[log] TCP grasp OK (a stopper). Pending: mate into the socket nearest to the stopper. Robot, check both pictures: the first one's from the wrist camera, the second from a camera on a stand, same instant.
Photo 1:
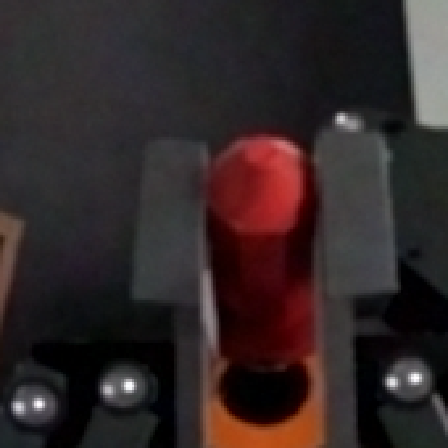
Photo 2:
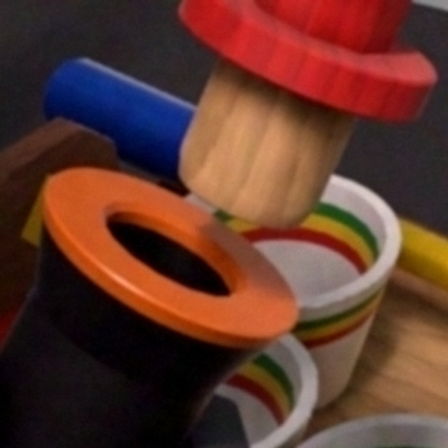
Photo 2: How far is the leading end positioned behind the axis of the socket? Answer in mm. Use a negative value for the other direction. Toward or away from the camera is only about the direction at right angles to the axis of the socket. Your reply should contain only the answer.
-2.2

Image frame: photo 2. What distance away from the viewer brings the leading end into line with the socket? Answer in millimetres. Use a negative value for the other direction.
2.2

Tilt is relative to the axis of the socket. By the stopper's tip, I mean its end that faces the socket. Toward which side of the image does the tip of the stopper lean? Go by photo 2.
Right

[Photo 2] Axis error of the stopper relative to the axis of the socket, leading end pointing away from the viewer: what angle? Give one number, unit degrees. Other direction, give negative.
-2

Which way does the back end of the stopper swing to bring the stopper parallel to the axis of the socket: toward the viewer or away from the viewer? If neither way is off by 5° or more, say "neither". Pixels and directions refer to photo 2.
neither
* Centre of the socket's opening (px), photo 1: (261, 383)
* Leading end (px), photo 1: (264, 335)
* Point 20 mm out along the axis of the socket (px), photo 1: (258, 312)
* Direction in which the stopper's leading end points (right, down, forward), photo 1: [-0.11, 0.57, 0.81]
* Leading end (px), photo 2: (239, 199)
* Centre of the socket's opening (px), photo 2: (175, 248)
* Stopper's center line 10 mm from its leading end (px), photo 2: (281, 103)
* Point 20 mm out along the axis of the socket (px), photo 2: (274, 71)
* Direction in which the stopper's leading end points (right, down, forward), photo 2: [-0.36, 0.82, 0.44]
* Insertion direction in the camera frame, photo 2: [-0.45, 0.76, 0.47]
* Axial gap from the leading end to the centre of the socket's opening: 8.3 mm
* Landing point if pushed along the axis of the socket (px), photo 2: (198, 271)
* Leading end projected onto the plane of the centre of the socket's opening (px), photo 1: (265, 363)
